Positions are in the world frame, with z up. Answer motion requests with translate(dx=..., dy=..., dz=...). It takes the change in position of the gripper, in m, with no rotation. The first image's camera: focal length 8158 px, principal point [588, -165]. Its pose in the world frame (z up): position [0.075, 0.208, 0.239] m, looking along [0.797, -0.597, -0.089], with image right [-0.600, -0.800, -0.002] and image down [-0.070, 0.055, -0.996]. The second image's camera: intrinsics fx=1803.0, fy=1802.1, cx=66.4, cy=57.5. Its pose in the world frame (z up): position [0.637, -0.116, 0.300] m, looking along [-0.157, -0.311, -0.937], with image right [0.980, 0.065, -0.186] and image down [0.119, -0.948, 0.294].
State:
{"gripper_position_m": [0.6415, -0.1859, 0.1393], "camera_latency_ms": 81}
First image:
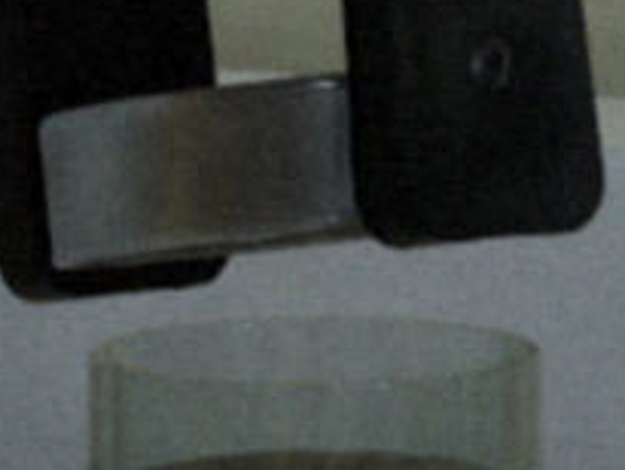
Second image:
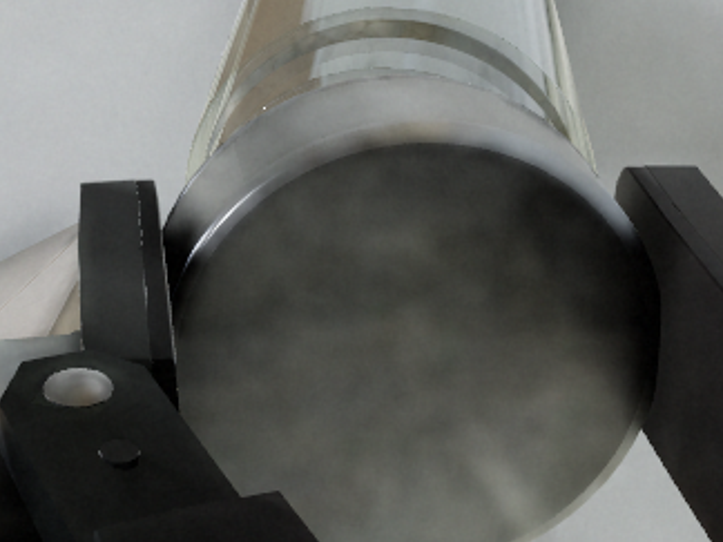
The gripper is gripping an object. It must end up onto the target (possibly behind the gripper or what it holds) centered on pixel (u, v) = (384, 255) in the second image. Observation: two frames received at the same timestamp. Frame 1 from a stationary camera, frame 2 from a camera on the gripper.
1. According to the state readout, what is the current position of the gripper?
[0.6415, -0.1859, 0.1393]
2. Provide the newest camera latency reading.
81 ms
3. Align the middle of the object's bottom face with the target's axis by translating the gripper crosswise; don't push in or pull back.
translate(dx=-0.0003, dy=0.0002, dz=0.0000)
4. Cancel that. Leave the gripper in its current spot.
translate(dx=0.0000, dy=0.0000, dz=0.0000)
